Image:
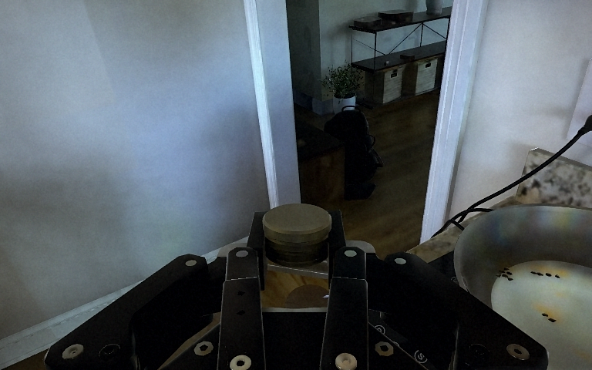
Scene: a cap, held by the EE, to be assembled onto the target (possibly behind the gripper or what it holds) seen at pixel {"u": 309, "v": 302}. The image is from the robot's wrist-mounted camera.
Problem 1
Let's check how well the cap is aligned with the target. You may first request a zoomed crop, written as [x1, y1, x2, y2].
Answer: [230, 180, 410, 360]
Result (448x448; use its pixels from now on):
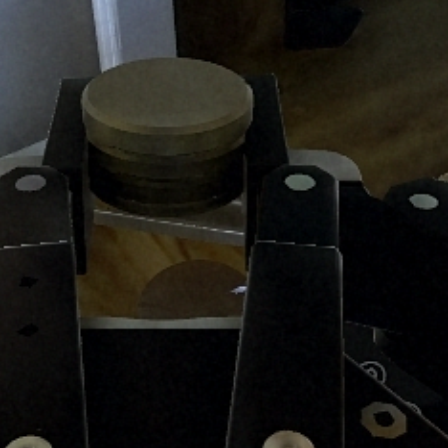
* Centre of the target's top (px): (198,305)
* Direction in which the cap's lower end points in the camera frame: [0.01, 0.94, 0.35]
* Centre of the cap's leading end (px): (168,172)
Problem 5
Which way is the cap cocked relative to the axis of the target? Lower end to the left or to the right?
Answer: Left
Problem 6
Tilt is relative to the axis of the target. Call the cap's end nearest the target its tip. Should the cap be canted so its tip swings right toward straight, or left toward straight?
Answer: Right
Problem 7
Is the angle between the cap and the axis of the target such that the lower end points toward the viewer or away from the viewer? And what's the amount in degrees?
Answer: 11° toward
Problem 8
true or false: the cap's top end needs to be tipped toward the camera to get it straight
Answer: true
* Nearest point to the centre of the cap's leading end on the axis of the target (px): (188,172)
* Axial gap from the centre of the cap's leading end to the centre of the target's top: 36.1 mm
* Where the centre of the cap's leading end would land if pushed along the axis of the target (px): (179,304)
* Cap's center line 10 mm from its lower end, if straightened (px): (164,130)
